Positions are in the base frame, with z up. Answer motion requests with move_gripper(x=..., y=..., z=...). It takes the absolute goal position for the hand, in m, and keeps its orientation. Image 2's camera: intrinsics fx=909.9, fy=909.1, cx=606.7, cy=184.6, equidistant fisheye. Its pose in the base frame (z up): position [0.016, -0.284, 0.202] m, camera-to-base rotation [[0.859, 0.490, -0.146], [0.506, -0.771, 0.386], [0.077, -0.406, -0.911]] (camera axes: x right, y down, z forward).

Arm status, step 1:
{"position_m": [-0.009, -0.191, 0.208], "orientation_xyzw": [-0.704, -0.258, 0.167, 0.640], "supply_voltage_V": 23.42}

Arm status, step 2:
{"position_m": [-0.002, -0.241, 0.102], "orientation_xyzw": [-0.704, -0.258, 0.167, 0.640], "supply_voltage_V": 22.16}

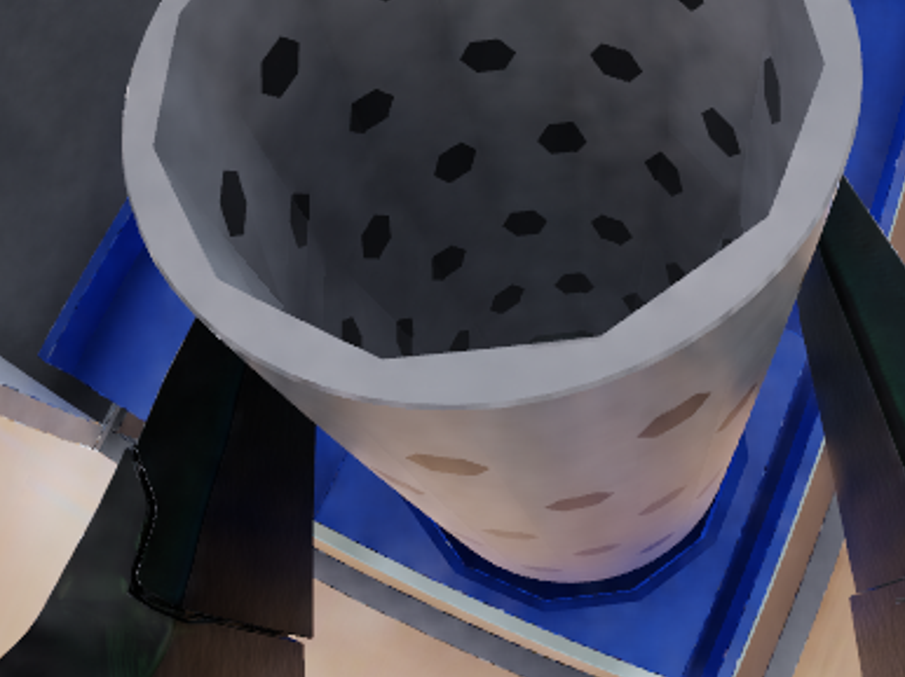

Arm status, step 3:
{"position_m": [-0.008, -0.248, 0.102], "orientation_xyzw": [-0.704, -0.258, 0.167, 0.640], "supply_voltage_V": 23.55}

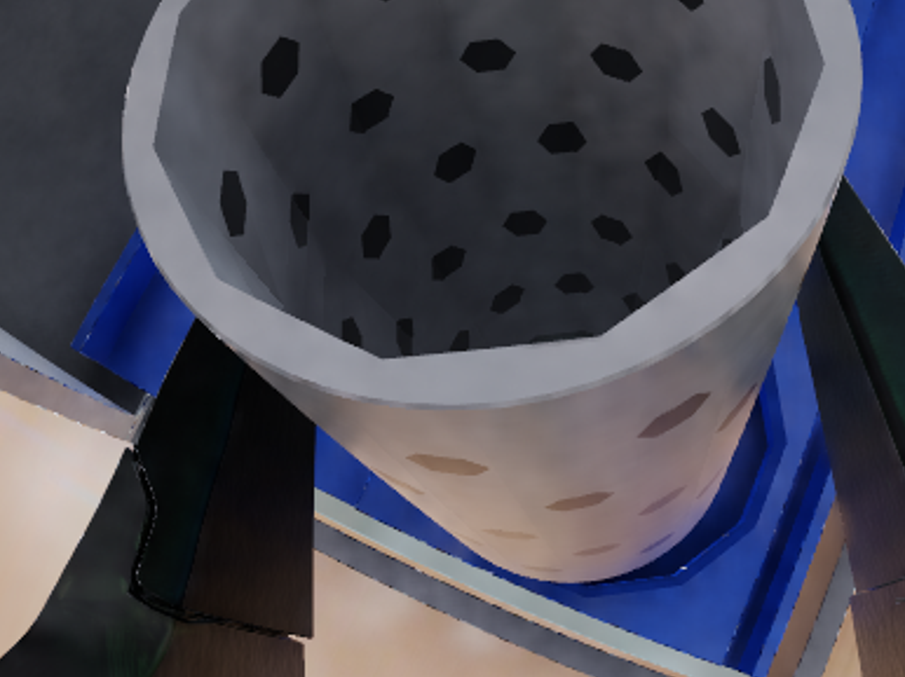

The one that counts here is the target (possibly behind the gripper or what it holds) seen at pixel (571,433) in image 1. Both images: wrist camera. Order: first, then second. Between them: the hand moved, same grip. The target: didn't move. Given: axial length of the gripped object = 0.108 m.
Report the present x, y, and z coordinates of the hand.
[-0.008, -0.248, 0.102]

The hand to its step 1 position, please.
move_gripper(x=-0.009, y=-0.191, z=0.208)

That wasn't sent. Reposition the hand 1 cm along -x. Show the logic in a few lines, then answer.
Now at [-0.008, -0.248, 0.102]
Move by [-0.010, 0.000, 0.000]
x: -0.008 - 0.010 = -0.018
y: -0.248 + 0.000 = -0.248
z: 0.102 + 0.000 = 0.102
Final answer: move_gripper(x=-0.018, y=-0.248, z=0.102)
